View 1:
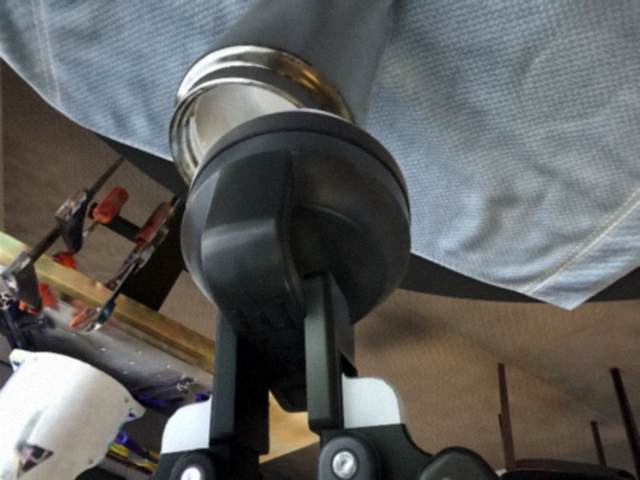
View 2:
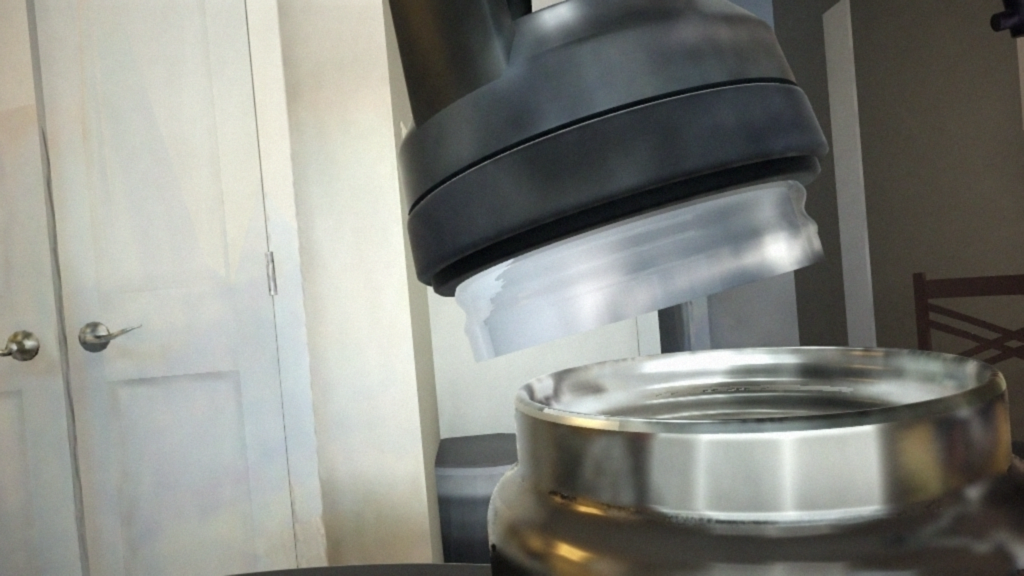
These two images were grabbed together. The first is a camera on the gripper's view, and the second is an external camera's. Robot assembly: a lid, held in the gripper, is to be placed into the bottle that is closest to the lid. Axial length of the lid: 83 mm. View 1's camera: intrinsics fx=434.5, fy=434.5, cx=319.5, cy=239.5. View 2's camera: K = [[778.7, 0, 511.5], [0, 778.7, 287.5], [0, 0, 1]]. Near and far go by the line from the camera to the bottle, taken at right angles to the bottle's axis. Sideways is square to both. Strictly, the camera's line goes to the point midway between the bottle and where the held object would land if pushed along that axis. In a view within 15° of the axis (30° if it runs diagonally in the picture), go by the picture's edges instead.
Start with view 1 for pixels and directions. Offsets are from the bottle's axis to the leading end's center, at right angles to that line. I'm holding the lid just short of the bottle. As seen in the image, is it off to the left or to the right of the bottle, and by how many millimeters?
To the right, 23 mm
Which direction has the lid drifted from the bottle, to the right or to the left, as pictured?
It has drifted to the right.
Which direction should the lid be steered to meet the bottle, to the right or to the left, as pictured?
It should be steered to the left.
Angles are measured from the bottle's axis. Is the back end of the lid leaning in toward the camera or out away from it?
toward
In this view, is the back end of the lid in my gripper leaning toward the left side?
No
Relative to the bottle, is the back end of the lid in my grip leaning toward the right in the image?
Yes
